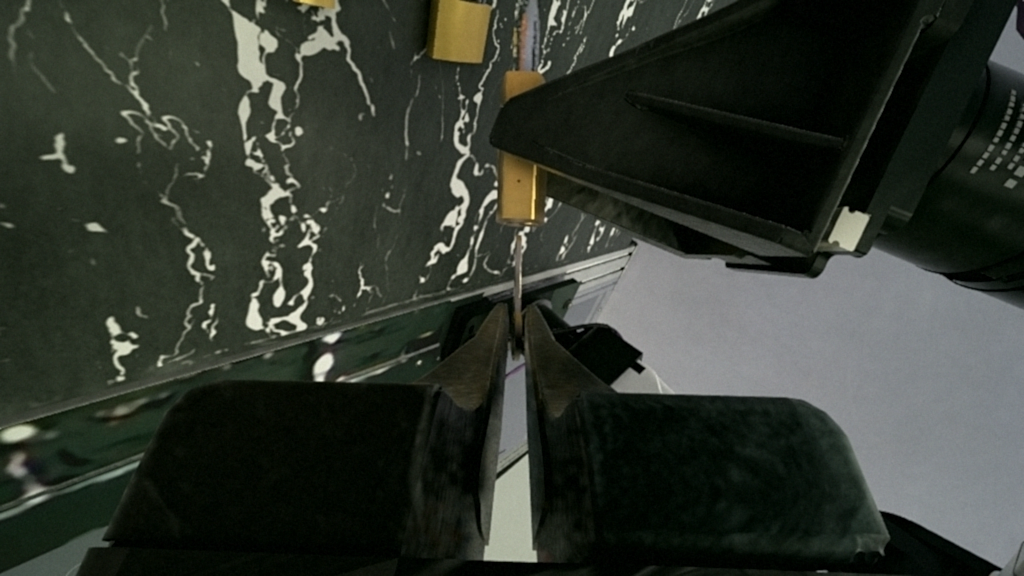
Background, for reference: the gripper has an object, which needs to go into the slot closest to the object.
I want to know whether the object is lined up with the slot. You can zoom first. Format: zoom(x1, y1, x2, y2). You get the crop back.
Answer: zoom(460, 200, 590, 330)
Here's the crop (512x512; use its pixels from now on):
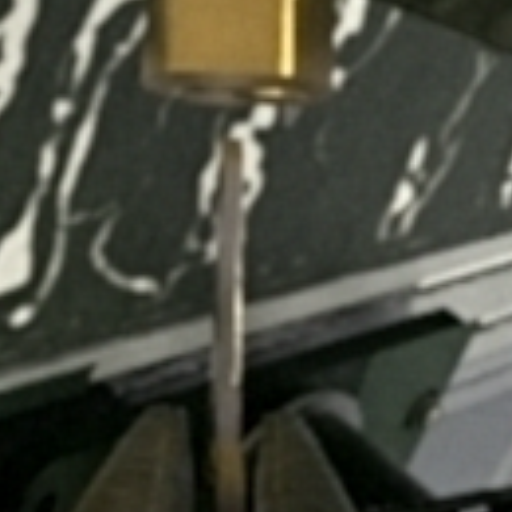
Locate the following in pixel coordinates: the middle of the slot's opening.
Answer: [239, 95]
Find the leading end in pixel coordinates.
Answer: [231, 138]
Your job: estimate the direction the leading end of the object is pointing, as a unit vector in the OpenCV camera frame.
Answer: [0.03, -1.00, -0.06]
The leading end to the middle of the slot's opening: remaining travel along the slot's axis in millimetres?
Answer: 3.6 mm
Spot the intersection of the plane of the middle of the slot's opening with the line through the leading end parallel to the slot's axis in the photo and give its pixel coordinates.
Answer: [233, 95]
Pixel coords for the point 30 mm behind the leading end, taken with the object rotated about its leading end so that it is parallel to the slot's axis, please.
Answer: [217, 492]
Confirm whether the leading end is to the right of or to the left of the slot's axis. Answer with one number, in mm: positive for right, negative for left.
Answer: -0.5
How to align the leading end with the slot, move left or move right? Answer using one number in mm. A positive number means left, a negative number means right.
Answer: -0.5
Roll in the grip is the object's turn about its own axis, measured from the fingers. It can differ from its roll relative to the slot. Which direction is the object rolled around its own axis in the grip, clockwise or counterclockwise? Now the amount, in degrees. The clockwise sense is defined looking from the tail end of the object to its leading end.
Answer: Unclear from this view: probably between 8° clockwise and 21° counterclockwise. A closer look or another angle would help.
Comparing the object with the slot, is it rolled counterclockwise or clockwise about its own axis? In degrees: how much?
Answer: Unclear from this view: somewhere between 26° clockwise and 3° counterclockwise. A closer look or another angle would help.
